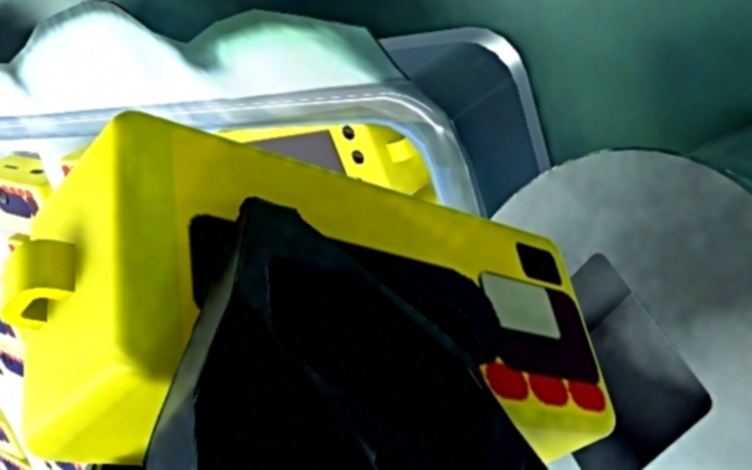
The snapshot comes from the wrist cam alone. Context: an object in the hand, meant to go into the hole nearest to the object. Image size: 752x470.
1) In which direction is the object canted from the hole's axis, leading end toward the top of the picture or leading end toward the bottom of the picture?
down
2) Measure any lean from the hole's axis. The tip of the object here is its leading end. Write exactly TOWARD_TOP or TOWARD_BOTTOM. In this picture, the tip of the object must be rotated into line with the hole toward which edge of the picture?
TOWARD_TOP
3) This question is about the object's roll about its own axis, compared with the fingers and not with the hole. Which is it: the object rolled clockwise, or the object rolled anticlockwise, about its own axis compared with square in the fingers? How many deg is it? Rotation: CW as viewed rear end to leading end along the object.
clockwise, 13.6°
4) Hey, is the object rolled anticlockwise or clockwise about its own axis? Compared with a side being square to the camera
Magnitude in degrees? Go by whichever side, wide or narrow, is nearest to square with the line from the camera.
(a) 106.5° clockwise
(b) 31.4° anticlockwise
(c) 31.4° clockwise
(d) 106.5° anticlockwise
b
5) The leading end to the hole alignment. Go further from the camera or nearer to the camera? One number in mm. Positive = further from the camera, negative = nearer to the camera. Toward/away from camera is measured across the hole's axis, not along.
-0.1
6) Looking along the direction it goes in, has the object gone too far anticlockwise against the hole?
No
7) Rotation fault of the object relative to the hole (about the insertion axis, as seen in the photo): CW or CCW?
CW
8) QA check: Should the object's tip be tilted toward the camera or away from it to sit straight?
The tip should be tilted 2.5° away from the camera.
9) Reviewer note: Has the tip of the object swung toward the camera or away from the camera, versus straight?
The tip has swung 2.5° toward the camera.
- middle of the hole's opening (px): [600, 371]
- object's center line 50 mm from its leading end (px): [177, 297]
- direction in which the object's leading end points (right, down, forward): [0.77, 0.25, 0.59]
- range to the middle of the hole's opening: 12.9 cm
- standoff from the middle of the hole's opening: 14.8 mm
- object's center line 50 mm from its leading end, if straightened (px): [185, 316]
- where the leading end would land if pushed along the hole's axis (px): [599, 371]
